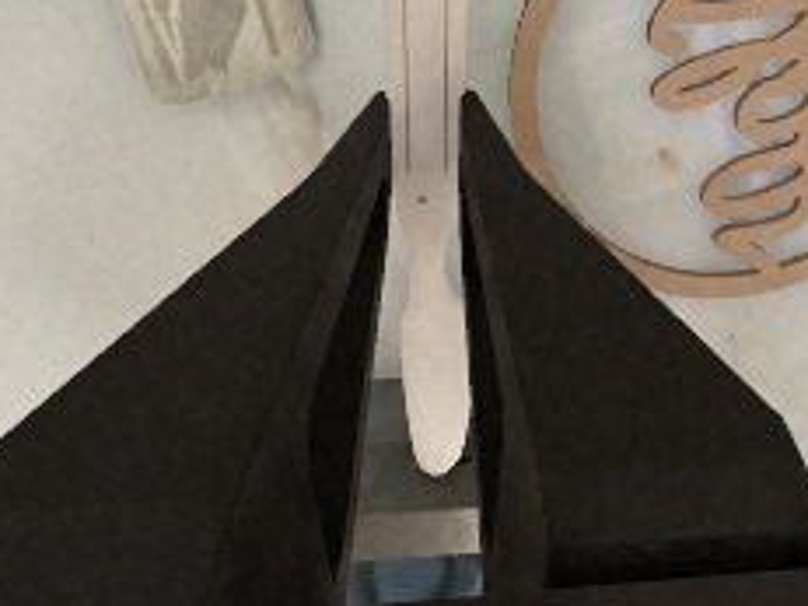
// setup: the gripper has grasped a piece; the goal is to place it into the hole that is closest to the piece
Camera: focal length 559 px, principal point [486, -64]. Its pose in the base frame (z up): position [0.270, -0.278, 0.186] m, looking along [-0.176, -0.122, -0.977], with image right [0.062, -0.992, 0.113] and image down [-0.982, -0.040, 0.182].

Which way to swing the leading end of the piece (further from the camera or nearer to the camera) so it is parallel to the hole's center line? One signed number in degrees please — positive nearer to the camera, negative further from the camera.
1
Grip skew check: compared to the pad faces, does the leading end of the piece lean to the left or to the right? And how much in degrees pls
0°
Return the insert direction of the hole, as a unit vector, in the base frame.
[-0.97, 0.00, -0.23]
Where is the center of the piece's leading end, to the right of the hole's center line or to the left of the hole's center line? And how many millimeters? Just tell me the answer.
left, 1.2 mm
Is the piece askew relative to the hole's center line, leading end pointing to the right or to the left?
right
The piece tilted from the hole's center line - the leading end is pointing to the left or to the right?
right
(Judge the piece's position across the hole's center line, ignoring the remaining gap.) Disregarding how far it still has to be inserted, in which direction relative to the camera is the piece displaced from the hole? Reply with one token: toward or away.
toward
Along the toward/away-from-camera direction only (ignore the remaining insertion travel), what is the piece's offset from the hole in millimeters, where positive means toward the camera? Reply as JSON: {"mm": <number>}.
{"mm": 3.6}
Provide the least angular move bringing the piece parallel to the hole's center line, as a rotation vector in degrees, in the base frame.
[1, 0, -3]
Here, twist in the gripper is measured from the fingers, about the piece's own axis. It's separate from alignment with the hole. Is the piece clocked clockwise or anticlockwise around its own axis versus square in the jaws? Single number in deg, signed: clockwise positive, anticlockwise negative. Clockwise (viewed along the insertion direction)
-7
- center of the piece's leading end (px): [439, 472]
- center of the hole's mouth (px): [444, 460]
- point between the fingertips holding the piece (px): [426, 113]
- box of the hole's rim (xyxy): [417, 454, 472, 467]
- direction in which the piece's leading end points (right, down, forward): [-0.03, 0.91, 0.40]
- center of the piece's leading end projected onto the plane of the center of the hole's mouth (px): [439, 475]
